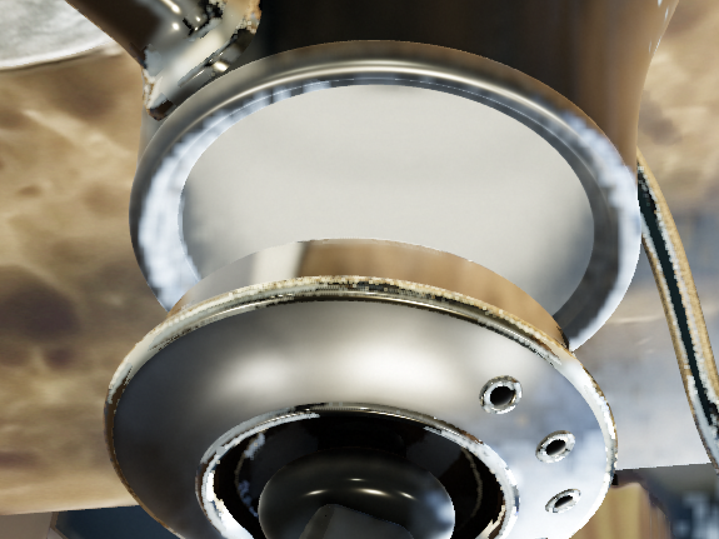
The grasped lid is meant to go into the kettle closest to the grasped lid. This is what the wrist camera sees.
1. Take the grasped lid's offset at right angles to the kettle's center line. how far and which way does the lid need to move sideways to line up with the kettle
2.1 mm right

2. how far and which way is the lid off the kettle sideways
2.1 mm left

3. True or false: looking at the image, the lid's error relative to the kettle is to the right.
False

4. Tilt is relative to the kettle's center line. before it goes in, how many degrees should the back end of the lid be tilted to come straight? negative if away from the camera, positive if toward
-6°

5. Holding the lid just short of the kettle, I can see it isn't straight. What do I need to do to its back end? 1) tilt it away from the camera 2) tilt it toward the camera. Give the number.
1

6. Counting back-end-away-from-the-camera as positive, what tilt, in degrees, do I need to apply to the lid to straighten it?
6 degrees

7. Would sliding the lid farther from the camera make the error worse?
No

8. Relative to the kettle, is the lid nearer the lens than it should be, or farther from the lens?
Nearer
